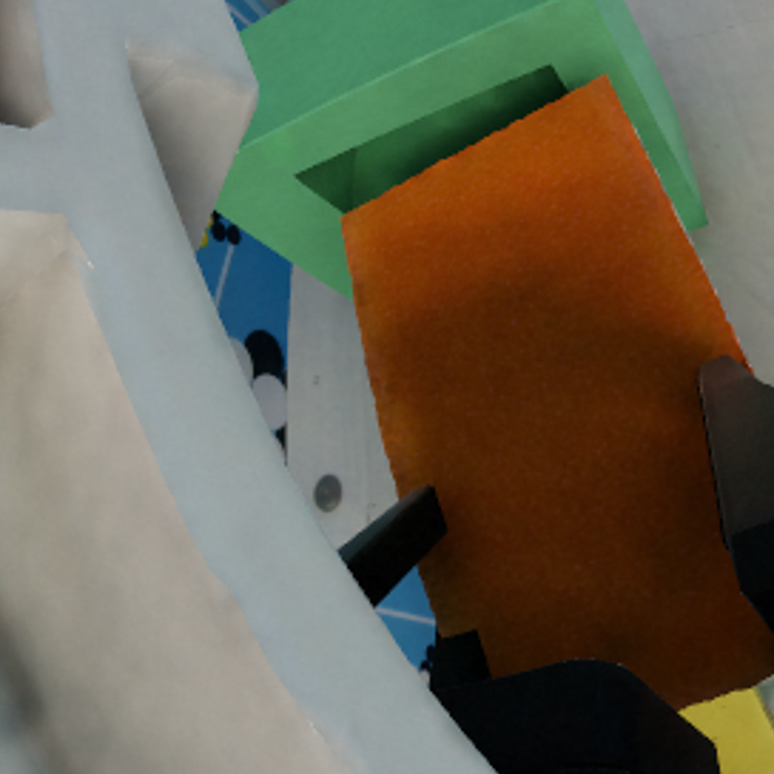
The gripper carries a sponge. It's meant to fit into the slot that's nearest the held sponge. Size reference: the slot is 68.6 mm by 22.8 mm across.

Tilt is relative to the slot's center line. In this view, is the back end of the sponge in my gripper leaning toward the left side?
No
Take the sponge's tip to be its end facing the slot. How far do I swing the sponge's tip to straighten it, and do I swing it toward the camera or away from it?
2.3°, away from the camera
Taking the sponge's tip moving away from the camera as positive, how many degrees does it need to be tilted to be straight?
2.3°
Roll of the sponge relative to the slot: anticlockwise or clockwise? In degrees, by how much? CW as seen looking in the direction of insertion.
0.6 degrees clockwise
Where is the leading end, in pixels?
x=486, y=168
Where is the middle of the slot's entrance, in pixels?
x=436, y=151
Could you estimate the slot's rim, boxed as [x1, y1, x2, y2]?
[292, 62, 591, 220]
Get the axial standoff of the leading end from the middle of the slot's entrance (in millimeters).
7.2
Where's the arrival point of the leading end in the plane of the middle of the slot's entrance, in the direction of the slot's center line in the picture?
x=484, y=144
